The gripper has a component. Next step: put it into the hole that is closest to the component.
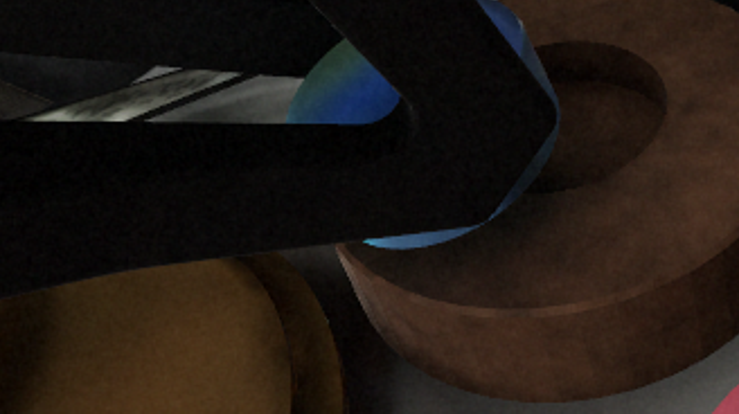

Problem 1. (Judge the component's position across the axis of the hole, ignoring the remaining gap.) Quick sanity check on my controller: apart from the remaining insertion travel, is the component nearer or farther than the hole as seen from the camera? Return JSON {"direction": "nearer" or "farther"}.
{"direction": "nearer"}
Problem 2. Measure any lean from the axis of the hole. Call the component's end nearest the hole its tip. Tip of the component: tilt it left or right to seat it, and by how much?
Left by 9°
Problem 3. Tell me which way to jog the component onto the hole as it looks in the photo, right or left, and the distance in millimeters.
Right, 13.7 millimeters
